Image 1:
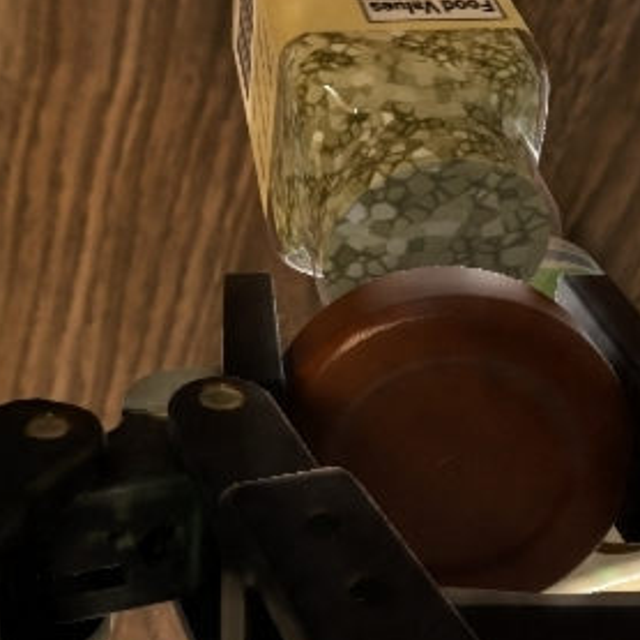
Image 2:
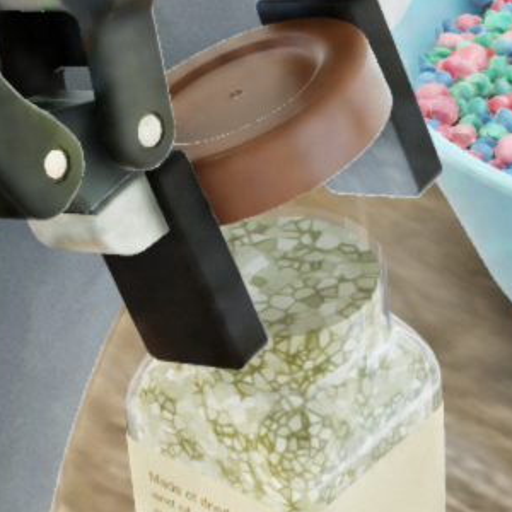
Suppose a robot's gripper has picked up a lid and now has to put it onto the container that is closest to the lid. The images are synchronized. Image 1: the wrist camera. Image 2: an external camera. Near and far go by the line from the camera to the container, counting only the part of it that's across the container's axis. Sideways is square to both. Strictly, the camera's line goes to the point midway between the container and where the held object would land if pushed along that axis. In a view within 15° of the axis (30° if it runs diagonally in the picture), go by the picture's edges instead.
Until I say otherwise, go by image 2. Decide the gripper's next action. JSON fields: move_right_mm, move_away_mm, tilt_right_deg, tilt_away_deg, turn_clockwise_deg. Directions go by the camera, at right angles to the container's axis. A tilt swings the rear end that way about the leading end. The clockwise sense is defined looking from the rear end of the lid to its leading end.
{"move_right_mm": 1.0, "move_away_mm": 7.9, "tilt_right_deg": 20, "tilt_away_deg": -9, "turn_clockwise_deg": 0}

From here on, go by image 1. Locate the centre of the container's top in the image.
[437, 259]

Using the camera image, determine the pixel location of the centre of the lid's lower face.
[434, 425]

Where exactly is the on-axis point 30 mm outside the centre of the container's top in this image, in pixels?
[493, 408]

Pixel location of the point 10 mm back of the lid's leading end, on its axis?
[448, 463]

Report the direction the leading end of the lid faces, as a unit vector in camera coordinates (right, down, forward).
[0.04, -0.33, 0.94]

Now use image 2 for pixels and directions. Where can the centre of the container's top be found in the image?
[276, 268]

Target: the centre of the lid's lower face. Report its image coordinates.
[262, 151]

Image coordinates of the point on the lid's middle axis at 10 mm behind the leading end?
[237, 98]

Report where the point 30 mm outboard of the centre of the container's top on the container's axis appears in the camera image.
[266, 116]

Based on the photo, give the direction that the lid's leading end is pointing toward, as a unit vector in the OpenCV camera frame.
[0.40, 0.81, 0.42]

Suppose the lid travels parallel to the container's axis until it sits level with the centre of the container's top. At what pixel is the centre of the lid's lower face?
[272, 297]

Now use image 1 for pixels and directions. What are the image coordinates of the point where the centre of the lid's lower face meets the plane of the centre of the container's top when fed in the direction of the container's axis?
[389, 282]

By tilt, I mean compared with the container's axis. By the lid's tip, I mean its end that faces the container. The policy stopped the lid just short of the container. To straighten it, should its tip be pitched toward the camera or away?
Its tip should be pitched toward the camera.

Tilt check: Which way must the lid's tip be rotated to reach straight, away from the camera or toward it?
The tip must be rotated 22° toward the camera.

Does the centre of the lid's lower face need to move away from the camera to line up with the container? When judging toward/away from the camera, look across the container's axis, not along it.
No

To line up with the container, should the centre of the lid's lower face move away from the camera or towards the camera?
Towards
